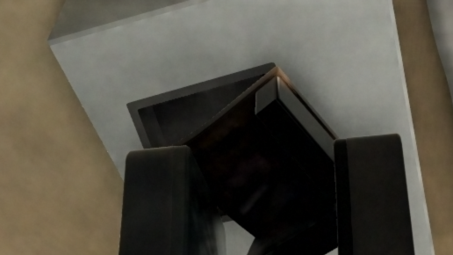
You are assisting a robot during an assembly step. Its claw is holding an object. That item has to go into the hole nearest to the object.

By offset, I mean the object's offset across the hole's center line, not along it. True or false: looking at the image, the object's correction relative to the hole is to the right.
False
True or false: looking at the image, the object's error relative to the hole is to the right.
True
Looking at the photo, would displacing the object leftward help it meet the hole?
Yes
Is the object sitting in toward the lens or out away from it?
in
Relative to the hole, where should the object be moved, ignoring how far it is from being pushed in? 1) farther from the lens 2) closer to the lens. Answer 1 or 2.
1
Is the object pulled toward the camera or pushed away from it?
pulled
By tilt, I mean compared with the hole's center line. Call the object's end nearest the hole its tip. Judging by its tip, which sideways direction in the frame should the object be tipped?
Left
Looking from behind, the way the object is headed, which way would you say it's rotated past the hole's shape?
Counterclockwise.
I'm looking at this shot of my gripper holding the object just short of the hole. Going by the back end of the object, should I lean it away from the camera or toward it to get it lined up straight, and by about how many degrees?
Away from the camera, 6°
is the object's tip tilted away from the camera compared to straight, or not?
yes
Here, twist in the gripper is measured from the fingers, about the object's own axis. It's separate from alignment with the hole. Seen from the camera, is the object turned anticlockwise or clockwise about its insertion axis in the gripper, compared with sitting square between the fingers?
Anticlockwise
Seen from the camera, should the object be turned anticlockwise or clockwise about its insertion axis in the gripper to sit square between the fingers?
Clockwise
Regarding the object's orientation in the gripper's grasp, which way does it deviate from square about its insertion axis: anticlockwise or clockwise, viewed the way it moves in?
Anticlockwise
